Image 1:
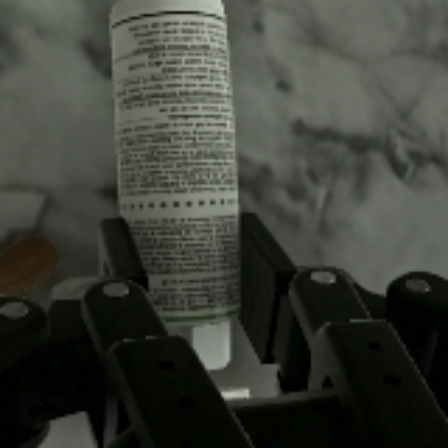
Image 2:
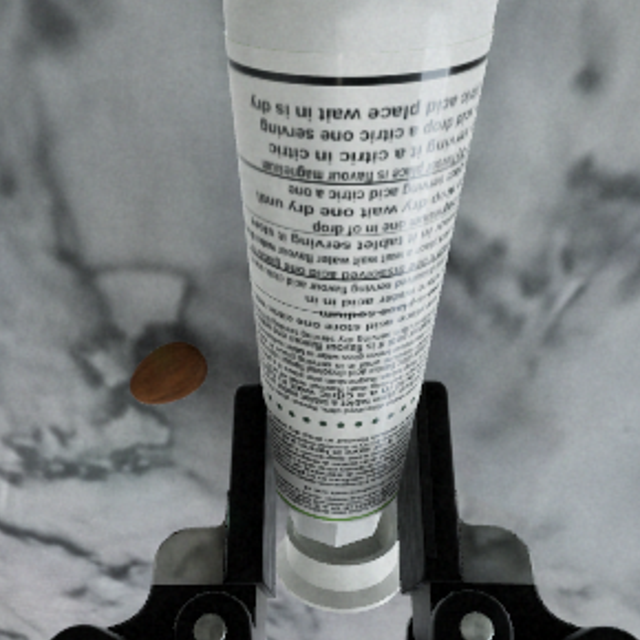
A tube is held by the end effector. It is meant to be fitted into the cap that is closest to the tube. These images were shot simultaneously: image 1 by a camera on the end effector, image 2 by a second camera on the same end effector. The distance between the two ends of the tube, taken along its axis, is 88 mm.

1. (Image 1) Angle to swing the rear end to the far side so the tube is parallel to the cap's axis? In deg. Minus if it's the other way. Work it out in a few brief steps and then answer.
If it were straight, the tube would be seen about 90° from end-on
It's seen about 77° from end-on
Its rear end leans 90 - 77 = 13° to the near side, so its leading end points to the far side
Answer: 13
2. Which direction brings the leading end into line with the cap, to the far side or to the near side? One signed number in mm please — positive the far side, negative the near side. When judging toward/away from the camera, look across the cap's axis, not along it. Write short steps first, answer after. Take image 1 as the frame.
Image 1: leading end at (182, 362), cap at (191, 393)
Image 2: leading end at (335, 506), cap at (342, 525)
Let g be the gap along the axis, d the offset away from image 1's camera, and s the offset to the right in image 1
s ≈ -1.6 mm
In image 1 it looks 7.6 mm out along the axis: 1.0 g + 0.04 d = 7.6
In image 2 it looks 4.5 mm out along the axis: 0.76 g + 0.65 d - 0.08 s = 4.5
Solving: g = 7.7 mm, d = -2.3 mm
Answer: 2.3
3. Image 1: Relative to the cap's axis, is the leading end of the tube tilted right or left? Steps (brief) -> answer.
Leading end at (182, 362)
50 mm back along its center line: (177, 158)
If it were straight, that would be at (168, 166)
The difference has a component of 9.6 px right
At about 3.98 px/mm, that's 9.6 / 3.98 = 2.4 mm
Its rear end leans asin(2.4 / 50) = 3° that way, so its leading end points left
Answer: left
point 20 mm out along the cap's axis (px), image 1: (186, 313)
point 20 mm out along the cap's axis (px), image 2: (344, 458)
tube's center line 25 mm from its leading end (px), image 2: (338, 429)
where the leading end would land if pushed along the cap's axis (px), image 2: (334, 530)
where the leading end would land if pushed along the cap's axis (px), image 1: (184, 394)
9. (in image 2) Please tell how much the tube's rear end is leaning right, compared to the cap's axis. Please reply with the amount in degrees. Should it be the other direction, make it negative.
1
